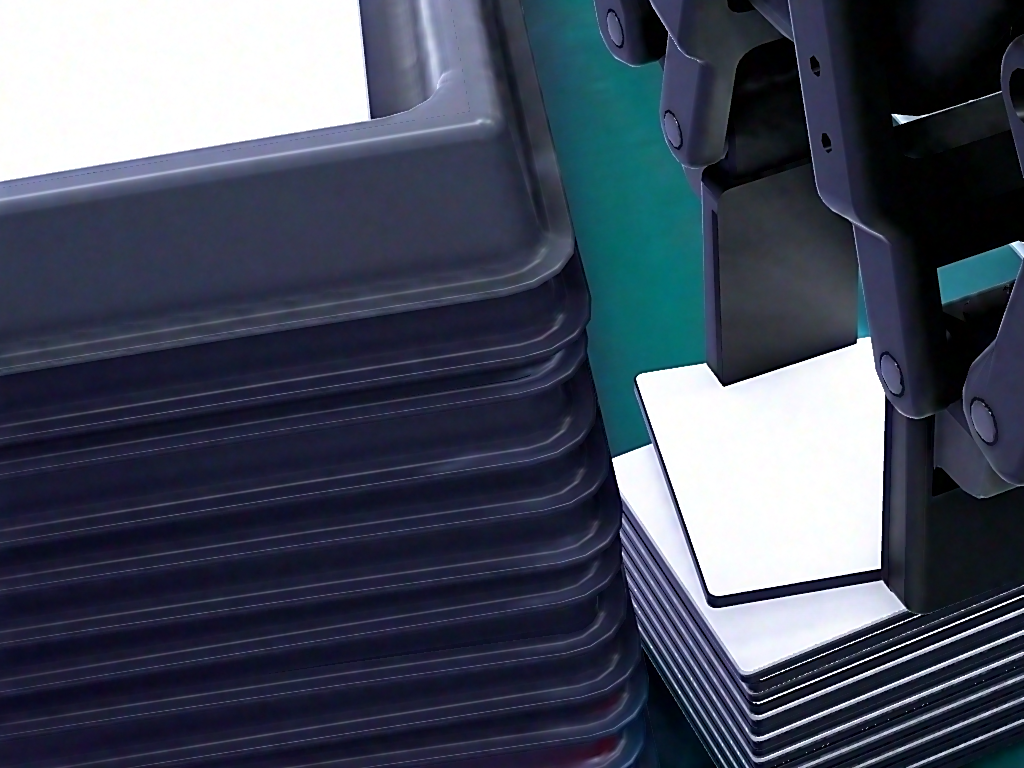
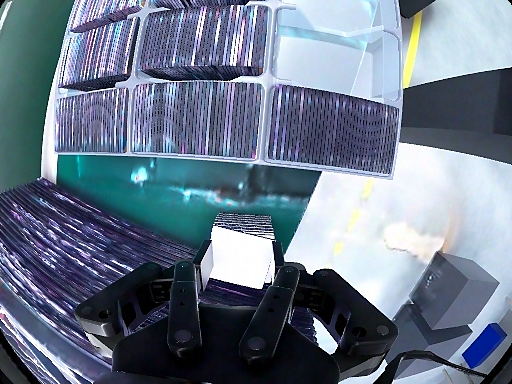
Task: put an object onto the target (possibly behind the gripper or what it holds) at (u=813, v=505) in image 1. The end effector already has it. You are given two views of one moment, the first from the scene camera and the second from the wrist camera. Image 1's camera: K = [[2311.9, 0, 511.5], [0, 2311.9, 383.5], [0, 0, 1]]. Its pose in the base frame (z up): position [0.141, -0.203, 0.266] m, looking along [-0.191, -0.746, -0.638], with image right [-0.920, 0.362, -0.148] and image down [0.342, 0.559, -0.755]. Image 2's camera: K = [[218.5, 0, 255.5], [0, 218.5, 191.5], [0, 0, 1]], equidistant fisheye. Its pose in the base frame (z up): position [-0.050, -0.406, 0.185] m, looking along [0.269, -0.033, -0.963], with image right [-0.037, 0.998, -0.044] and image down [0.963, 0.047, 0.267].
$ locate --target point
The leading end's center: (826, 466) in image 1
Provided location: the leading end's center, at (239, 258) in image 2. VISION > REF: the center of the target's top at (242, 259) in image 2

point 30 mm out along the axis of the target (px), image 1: (798, 341)
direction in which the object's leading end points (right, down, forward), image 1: [0.06, 0.77, 0.63]
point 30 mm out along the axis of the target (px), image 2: (237, 283)
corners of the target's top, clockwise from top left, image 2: (210, 231), (275, 235), (270, 283), (213, 279)
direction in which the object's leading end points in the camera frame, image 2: [0.02, -0.19, 0.98]
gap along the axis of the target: 4 mm
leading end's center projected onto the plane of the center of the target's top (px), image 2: (239, 255)
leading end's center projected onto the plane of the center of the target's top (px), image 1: (828, 488)
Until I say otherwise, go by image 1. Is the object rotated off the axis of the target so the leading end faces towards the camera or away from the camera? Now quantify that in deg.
towards, 1°
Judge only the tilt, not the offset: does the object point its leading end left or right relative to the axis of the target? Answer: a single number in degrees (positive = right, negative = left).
-5
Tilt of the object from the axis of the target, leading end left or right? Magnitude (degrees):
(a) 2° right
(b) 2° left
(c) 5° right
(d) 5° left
d
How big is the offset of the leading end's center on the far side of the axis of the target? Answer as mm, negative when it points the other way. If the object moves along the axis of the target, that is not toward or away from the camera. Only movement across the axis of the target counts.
3
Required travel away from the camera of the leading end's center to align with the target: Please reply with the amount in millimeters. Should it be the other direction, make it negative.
-3
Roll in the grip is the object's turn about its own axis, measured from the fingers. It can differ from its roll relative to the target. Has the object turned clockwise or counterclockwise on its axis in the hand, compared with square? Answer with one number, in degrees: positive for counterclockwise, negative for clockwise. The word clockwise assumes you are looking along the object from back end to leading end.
-13
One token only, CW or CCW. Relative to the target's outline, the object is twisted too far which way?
CW
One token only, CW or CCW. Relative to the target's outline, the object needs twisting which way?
CCW
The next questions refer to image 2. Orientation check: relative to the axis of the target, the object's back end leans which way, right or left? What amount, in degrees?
0°
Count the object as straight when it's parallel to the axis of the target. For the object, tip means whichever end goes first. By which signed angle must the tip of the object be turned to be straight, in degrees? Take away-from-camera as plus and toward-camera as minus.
-5°
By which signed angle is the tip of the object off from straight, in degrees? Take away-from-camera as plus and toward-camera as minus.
+5°
